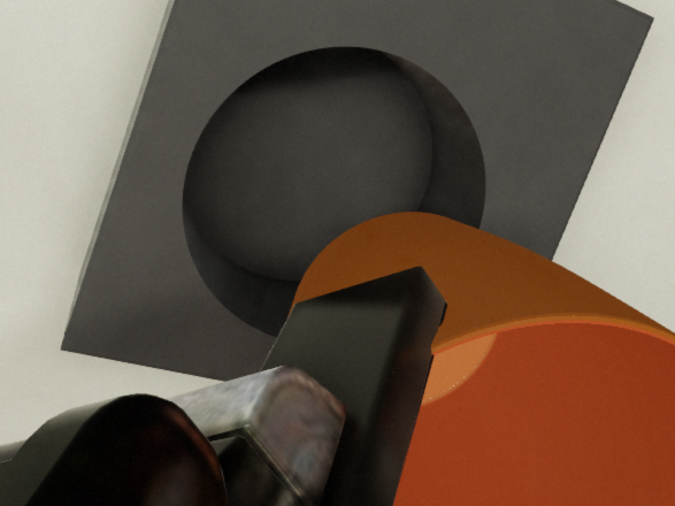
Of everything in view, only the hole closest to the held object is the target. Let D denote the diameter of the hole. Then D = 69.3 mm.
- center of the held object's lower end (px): (400, 314)
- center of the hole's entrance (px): (342, 202)
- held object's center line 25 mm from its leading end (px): (427, 369)
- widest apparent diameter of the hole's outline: 311 px
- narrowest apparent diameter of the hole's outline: 288 px
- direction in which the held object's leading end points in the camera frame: [-0.22, -0.28, 0.93]
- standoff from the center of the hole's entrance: 3.5 mm
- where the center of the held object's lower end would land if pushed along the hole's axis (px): (396, 308)
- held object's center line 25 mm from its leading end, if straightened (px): (436, 366)
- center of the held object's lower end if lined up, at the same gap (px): (346, 207)
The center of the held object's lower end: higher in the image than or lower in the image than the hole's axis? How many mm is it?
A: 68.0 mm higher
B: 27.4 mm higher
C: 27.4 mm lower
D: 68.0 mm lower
C
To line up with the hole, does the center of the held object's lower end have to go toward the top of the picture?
yes
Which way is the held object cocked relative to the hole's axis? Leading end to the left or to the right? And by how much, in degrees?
right, 4 deg
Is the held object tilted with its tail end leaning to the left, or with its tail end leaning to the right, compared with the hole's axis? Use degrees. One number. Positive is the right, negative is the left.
-4
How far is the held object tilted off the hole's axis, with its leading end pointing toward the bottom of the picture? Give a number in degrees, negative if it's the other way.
-1
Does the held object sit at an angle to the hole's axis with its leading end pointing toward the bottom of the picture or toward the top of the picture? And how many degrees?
up, 1 deg
